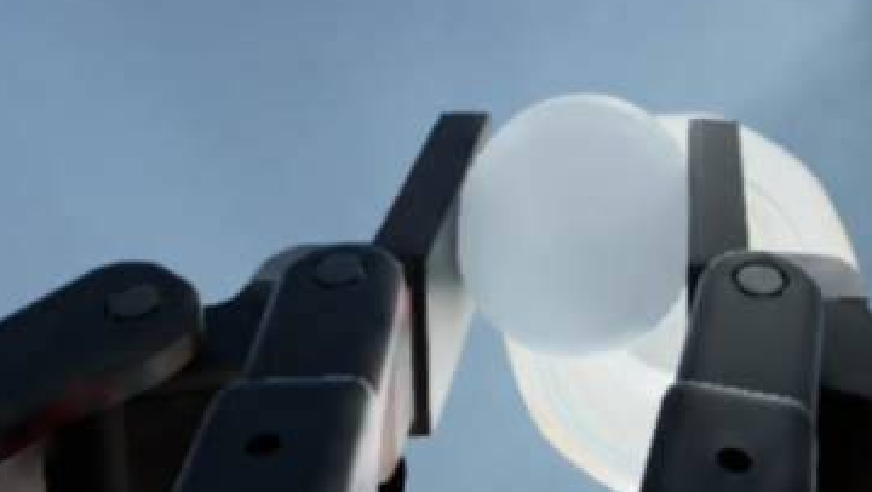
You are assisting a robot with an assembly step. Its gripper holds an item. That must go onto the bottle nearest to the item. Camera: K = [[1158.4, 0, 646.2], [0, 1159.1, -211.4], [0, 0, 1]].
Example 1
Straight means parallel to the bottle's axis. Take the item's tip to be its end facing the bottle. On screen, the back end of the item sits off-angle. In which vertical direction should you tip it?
Up
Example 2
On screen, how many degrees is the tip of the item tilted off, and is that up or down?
13°, up
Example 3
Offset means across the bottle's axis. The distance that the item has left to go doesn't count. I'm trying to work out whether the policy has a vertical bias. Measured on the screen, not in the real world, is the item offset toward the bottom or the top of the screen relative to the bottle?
Top
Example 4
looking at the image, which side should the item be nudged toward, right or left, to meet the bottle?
right
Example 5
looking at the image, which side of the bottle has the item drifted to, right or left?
left
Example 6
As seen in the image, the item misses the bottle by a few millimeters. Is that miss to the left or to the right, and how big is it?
To the left, 13 mm
